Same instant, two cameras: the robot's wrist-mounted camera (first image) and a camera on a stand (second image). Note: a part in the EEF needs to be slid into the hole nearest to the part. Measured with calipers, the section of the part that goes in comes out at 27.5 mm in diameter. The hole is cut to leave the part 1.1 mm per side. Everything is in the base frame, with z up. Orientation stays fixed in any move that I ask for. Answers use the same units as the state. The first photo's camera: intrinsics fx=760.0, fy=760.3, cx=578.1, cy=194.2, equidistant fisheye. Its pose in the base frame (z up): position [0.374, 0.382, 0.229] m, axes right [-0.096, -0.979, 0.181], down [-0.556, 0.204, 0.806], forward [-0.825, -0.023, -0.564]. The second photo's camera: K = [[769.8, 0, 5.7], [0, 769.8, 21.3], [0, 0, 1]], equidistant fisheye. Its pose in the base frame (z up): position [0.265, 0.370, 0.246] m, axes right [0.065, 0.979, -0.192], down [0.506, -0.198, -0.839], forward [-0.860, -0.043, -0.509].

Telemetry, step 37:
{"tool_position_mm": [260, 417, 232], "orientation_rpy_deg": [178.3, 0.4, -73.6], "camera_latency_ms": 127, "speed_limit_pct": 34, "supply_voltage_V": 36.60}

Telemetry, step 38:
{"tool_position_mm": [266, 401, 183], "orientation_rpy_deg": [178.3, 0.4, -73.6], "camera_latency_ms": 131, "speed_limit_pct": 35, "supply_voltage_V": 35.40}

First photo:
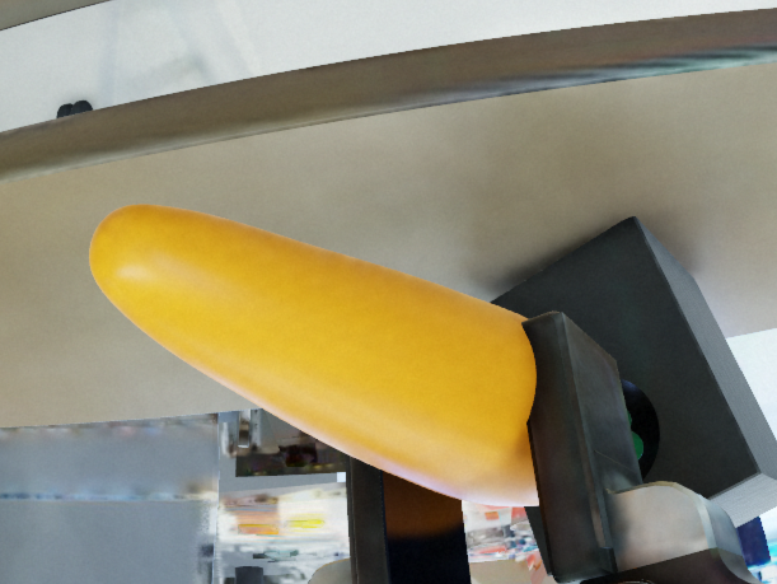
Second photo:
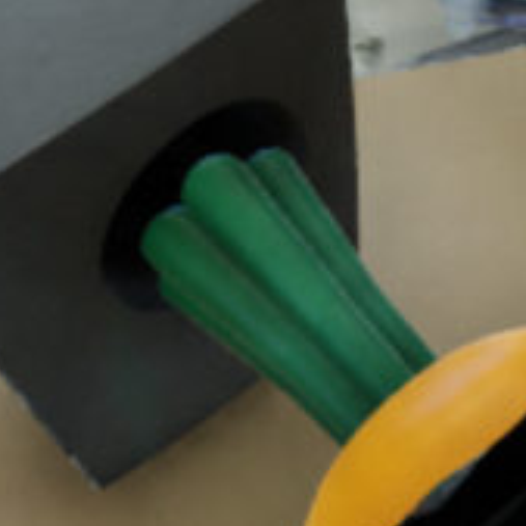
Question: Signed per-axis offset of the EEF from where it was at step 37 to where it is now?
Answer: [6, -16, -49]

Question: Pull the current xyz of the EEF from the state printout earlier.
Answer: [266, 401, 183]

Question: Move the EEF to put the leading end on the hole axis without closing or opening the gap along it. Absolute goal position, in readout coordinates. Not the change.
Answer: [265, 403, 180]
